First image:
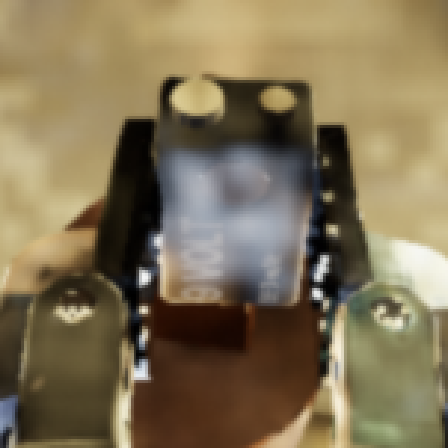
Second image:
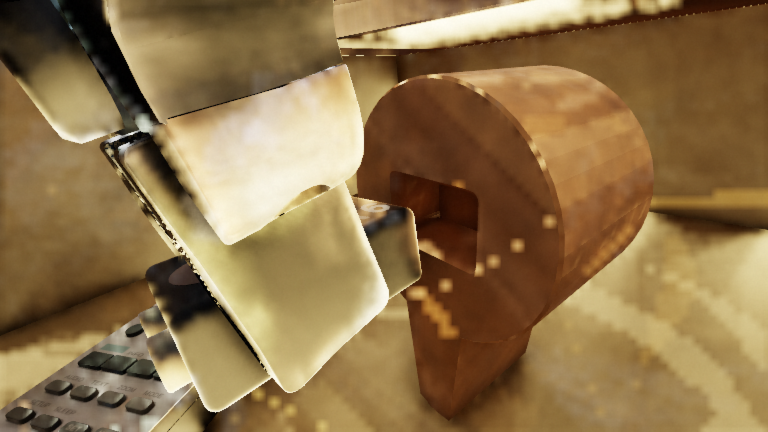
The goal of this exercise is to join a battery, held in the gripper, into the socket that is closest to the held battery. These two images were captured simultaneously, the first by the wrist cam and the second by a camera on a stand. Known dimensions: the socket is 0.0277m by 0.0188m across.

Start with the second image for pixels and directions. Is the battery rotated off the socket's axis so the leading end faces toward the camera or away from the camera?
away
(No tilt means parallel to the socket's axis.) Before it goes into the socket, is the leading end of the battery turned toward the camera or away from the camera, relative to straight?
away
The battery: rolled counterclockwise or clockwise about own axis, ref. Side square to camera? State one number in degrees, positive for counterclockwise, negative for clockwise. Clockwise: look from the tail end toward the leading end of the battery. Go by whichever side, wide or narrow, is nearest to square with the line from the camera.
-28
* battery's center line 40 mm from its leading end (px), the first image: [235, 131]
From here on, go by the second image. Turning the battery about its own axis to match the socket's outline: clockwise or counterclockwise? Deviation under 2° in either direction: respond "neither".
clockwise
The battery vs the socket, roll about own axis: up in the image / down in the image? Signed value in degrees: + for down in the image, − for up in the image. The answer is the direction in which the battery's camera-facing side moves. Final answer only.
-5
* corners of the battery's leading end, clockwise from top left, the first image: [168, 229], [293, 233], [296, 309], [161, 304]
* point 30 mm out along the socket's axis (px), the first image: [199, 212]
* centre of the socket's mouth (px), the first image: [188, 297]
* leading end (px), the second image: [381, 231]
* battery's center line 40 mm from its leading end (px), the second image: [204, 319]
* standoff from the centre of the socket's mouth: 8.5 mm
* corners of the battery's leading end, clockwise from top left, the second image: [343, 192], [416, 206], [426, 278], [355, 250]
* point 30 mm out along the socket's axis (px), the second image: [310, 265]
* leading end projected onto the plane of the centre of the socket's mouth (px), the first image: [225, 289]
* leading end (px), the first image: [230, 267]
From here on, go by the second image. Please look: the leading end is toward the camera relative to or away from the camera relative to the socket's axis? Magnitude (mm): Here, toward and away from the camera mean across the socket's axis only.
away, 7.9 mm
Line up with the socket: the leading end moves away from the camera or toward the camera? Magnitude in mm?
toward, 7.9 mm
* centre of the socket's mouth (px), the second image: [428, 218]
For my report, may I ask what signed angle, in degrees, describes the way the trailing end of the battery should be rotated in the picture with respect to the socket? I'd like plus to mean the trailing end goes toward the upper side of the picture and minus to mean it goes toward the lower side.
+4°
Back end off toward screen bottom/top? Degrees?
Toward screen bottom, 4°
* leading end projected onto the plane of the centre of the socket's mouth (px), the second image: [408, 221]
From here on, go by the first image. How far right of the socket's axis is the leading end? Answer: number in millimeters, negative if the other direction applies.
7.3
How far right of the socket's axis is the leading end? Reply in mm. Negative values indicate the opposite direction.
7.3
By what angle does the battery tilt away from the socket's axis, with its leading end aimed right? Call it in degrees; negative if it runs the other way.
5
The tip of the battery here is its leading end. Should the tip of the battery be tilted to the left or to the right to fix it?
The tip should be tilted to the left.
